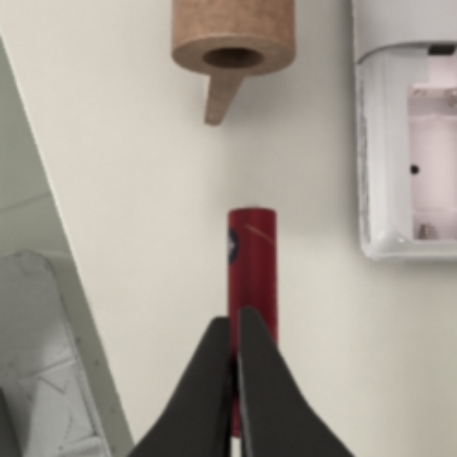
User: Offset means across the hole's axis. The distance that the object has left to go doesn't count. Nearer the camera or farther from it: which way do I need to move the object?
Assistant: Farther from it.

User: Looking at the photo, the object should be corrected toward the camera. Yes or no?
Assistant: No

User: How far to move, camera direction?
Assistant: 3.9 mm away from the camera.

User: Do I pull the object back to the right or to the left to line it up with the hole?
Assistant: left

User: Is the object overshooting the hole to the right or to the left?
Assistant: right

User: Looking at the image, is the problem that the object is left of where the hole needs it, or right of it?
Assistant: It's right of it.
